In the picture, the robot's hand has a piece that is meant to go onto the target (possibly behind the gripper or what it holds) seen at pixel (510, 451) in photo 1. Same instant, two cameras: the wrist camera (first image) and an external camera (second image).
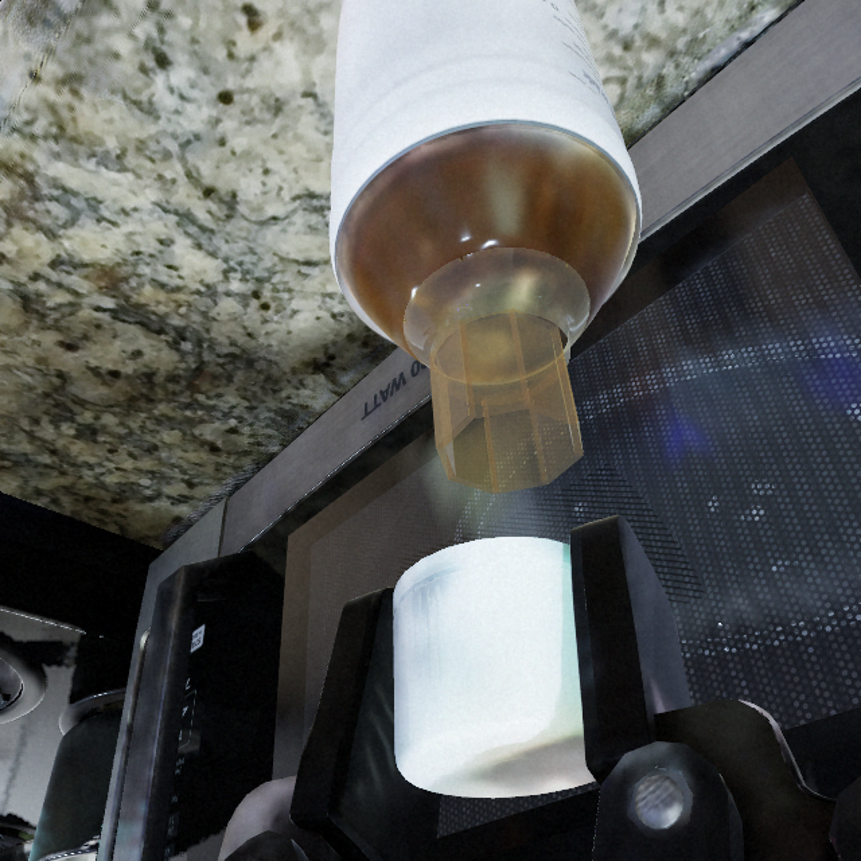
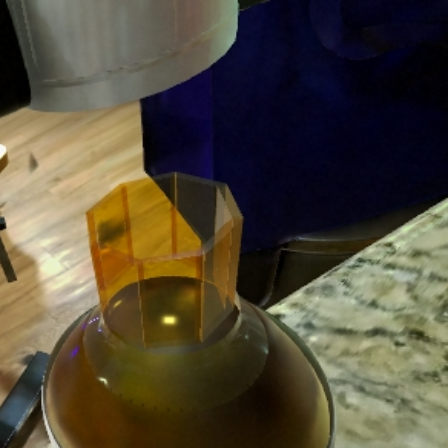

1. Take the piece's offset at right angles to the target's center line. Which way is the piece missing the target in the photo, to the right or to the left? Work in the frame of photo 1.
It's missing it to the left.
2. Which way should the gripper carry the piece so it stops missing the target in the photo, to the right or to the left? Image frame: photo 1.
It should carry it to the right.
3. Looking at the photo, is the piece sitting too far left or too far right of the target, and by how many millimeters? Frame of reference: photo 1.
Too far left, 4.6 mm
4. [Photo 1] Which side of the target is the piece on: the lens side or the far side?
the lens side
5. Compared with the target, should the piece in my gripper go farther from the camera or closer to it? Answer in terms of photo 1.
It should go farther from the camera.
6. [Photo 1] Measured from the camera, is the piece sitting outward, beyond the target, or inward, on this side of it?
Inward
